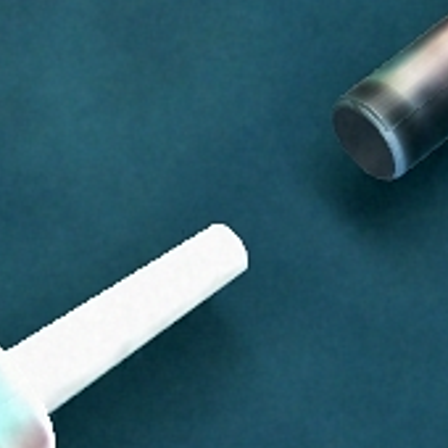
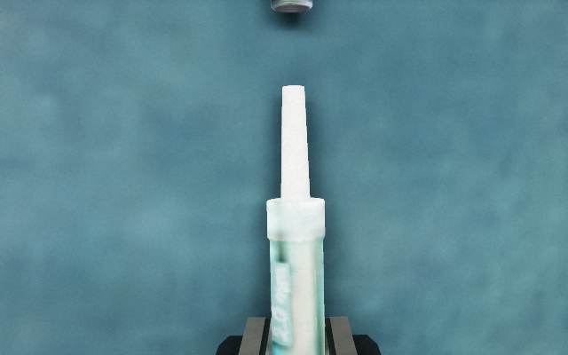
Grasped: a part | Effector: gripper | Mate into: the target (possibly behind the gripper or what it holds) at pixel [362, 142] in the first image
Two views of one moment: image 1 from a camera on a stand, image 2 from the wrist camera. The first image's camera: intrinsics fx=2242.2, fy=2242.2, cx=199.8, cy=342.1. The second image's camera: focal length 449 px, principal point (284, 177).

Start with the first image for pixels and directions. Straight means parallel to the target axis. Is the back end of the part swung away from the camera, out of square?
No
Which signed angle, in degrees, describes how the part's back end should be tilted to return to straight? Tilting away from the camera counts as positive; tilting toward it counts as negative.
+5.6°
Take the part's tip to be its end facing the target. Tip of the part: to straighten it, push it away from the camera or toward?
Toward
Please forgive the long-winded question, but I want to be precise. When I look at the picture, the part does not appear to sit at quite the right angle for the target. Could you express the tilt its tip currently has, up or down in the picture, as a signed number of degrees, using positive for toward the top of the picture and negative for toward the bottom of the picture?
-3.7°
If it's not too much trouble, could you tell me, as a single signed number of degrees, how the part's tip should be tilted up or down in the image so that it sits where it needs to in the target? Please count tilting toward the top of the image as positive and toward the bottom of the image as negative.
+3.7°
